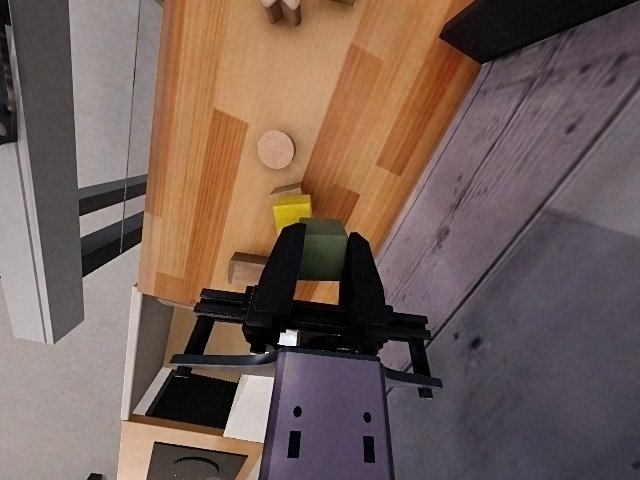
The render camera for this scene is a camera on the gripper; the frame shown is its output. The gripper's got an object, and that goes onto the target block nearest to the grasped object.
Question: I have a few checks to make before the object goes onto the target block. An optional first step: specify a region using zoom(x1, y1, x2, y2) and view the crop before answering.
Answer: zoom(220, 130, 380, 290)
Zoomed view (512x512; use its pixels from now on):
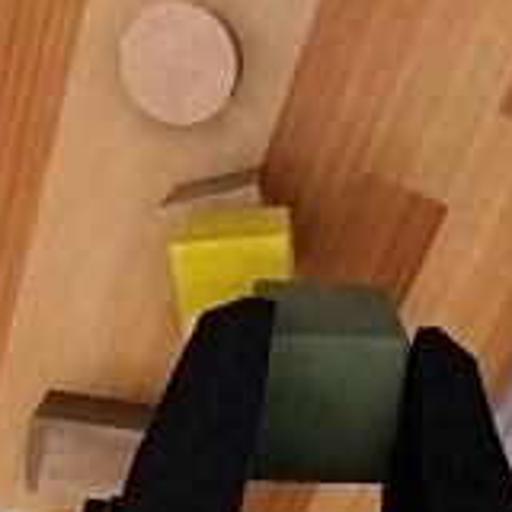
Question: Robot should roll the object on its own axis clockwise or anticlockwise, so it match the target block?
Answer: anticlockwise
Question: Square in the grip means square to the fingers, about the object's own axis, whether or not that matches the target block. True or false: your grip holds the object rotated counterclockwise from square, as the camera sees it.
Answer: True
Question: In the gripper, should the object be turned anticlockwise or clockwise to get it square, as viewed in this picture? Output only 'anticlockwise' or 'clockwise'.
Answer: clockwise
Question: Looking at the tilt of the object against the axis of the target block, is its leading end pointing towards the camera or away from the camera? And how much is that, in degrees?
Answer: 0°
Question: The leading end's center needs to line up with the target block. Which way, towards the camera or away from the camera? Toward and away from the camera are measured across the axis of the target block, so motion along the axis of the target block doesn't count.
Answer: away
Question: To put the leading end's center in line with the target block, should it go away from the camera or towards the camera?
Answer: away
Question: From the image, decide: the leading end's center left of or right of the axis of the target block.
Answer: right
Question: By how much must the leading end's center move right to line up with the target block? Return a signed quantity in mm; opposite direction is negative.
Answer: -18.4
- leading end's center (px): [317, 347]
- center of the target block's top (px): [236, 296]
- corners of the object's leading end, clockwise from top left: [252, 276], [390, 283], [376, 411], [249, 406]
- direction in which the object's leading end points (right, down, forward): [-0.03, -0.42, 0.91]
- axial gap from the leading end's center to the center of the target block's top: 30.7 mm
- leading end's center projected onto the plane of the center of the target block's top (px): [313, 293]
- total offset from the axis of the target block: 18.5 mm
